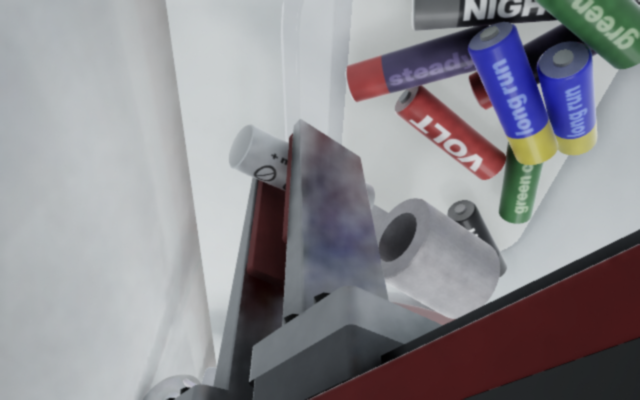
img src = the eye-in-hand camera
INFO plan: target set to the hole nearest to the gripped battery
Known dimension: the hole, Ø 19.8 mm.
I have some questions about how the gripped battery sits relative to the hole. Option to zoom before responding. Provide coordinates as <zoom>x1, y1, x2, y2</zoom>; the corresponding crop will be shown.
<zoom>250, 40, 500, 290</zoom>
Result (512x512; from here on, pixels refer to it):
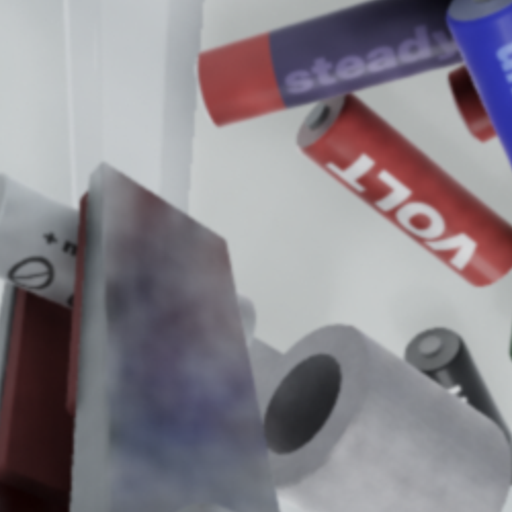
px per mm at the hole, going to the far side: 3.0
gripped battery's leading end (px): x=235, y=335

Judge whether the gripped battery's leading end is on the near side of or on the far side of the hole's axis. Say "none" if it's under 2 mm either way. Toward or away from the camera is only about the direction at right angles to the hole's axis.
far side
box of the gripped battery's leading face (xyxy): [210, 300, 262, 370]
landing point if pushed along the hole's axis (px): x=306, y=379
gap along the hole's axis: 16.4 mm
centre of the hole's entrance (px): x=300, y=403
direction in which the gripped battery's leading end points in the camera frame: [0.78, 0.34, 0.53]

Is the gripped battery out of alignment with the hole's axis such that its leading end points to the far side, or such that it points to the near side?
far side

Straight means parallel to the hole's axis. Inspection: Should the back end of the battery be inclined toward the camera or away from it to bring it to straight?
The back end should be inclined 13° away from the camera.

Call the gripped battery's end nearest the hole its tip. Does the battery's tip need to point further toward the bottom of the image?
Yes

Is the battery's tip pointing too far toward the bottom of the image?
No
